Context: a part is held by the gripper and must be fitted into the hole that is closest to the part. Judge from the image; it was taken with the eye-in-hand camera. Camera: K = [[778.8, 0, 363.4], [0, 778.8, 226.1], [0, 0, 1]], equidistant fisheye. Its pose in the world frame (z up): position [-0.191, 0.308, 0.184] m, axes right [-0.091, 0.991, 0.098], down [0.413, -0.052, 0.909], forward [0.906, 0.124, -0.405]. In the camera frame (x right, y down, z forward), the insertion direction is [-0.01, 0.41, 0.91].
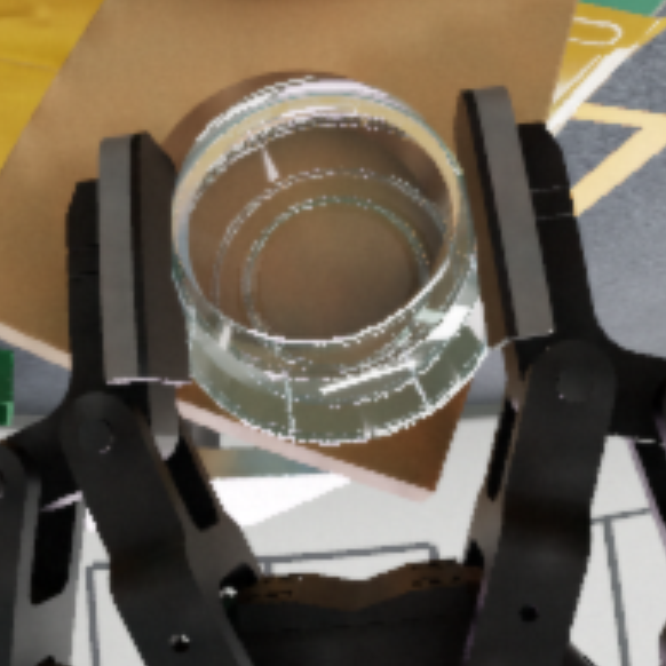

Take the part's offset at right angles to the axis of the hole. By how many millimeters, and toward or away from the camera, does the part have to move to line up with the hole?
21.2 mm away from the camera.

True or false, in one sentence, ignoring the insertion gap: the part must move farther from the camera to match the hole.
True, it must move farther from the camera.

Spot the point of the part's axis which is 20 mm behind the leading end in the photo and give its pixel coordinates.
(324, 244)

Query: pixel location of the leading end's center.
(335, 282)

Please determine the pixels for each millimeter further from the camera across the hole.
4.3

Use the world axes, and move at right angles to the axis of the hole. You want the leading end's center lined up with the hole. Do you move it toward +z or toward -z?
-z

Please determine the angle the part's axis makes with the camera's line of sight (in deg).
19.4°

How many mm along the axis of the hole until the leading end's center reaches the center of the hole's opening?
4.0 mm

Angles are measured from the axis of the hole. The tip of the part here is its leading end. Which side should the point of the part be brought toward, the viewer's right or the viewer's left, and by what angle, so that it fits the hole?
The viewer's left, 4.0°

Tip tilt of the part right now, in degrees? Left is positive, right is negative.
-4.0°

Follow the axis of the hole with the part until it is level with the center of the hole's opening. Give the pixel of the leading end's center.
(336, 289)

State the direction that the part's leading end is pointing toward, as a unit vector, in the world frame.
[0.99, 0.15, -0.01]

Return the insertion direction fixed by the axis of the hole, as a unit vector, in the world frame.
[1.00, 0.08, 0.00]

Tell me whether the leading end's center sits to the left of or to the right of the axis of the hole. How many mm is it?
Right, 6.3 mm

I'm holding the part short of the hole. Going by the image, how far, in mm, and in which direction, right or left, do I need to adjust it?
6.3 mm, left

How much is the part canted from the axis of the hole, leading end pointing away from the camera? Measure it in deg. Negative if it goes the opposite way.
0.7

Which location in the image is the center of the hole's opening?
(293, 197)

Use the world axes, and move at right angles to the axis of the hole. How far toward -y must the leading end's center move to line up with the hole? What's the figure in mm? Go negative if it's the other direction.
7.1

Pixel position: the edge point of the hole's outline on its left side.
(141, 216)

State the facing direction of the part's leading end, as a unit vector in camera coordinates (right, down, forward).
[0.06, 0.39, 0.92]
